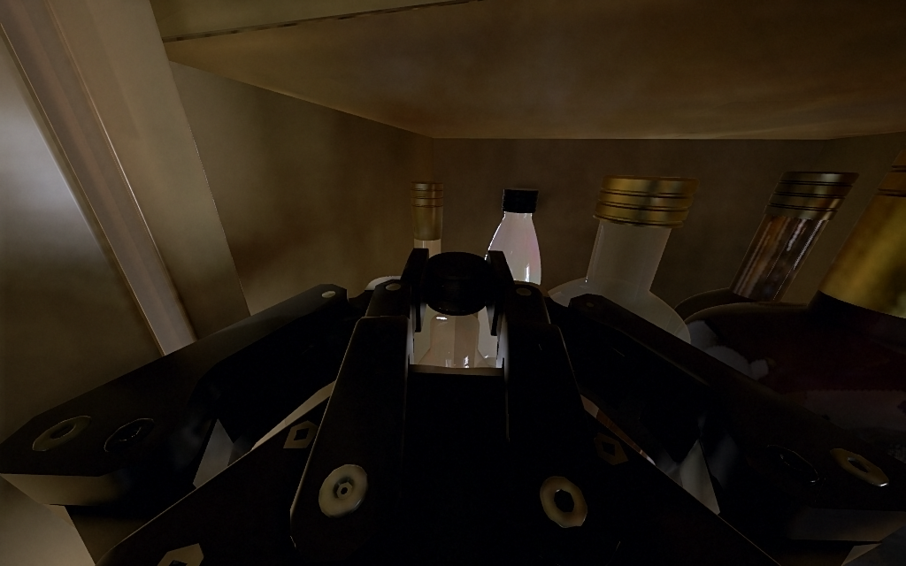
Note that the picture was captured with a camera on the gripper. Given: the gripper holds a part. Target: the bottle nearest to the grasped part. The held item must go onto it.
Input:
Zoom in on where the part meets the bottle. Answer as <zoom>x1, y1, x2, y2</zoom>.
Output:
<zoom>400, 250, 540, 390</zoom>
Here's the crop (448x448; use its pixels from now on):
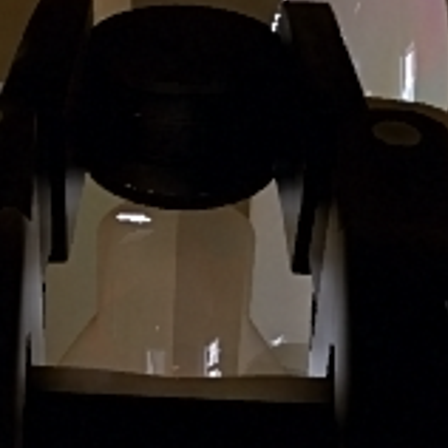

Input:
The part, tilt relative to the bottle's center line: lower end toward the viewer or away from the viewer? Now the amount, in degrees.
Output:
4° away

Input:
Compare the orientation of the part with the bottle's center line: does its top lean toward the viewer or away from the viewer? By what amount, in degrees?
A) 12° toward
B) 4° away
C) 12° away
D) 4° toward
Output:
D

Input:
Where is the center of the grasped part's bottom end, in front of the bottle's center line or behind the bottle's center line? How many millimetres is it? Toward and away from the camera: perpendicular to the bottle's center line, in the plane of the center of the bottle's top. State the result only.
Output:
0 mm
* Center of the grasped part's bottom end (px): (180, 154)
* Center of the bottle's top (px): (176, 232)
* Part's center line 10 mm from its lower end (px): (182, 96)
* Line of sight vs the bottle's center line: 58°
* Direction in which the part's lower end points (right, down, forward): [-0.03, 0.88, 0.47]
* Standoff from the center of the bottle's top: 14 mm
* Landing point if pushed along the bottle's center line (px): (177, 232)
